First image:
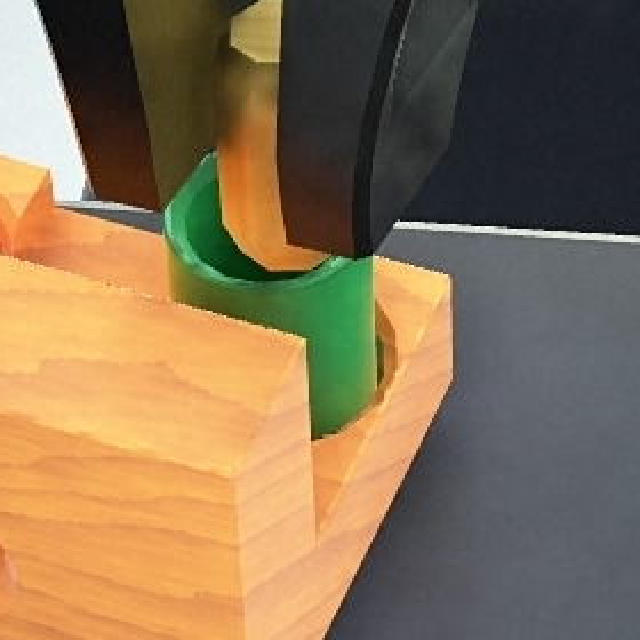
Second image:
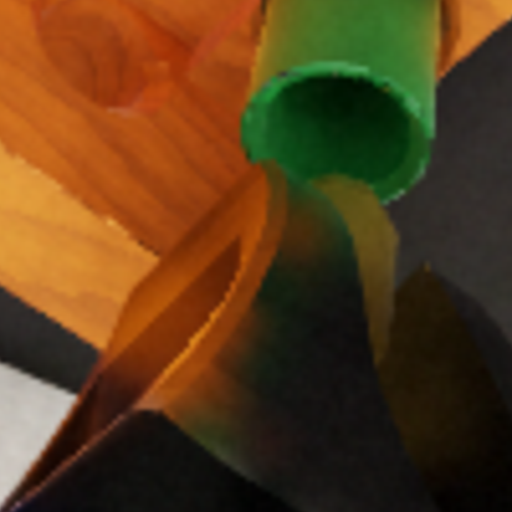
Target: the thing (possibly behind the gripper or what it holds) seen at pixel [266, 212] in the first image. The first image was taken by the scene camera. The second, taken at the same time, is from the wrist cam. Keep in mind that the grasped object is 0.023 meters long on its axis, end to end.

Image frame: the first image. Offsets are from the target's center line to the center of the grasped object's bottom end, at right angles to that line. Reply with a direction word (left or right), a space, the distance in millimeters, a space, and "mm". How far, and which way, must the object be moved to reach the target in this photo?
left 2.0 mm

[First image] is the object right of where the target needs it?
yes

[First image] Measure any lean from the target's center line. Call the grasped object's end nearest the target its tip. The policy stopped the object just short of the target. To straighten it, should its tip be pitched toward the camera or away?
Its tip should be pitched away from the camera.

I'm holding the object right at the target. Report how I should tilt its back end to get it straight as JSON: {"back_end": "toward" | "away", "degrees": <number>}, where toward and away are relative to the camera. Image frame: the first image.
{"back_end": "toward", "degrees": 4}

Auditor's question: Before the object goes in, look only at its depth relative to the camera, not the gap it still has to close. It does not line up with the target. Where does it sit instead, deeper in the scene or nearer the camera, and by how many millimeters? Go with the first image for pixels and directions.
Nearer the camera, 5.7 mm

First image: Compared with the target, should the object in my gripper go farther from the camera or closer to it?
It should go farther from the camera.
